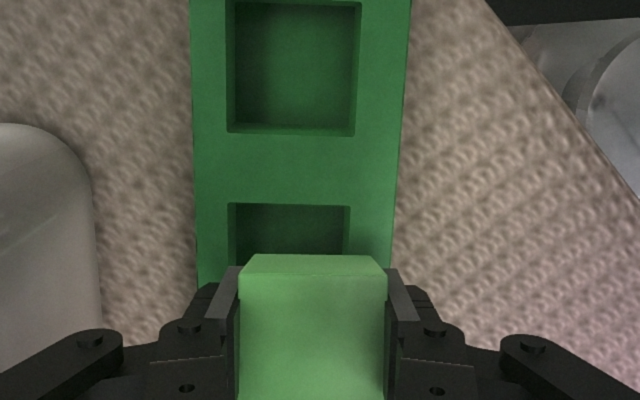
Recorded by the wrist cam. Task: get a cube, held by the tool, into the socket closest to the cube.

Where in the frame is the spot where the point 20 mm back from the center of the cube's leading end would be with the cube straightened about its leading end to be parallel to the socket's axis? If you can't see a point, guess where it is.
(312, 348)
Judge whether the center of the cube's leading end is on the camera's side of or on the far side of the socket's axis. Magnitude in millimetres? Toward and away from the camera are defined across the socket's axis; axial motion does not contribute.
13 mm to the far side
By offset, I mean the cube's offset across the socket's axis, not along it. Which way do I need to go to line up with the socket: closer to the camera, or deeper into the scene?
Closer to the camera.
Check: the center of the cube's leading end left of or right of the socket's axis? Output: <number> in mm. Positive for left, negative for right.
-8
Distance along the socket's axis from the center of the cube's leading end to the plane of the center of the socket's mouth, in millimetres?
9 mm
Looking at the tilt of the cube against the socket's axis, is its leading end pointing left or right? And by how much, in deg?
1 degree right
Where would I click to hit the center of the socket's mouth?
(288, 261)
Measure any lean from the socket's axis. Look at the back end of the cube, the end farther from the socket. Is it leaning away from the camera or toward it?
Toward it
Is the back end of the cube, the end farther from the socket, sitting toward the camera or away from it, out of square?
Toward the camera
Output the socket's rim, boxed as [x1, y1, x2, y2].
[227, 202, 350, 316]
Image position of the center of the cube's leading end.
(311, 312)
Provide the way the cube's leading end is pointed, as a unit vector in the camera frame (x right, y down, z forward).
[-0.02, -0.03, 1.00]
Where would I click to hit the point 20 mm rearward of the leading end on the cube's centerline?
(311, 330)
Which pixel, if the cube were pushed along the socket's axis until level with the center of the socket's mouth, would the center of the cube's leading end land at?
(311, 299)
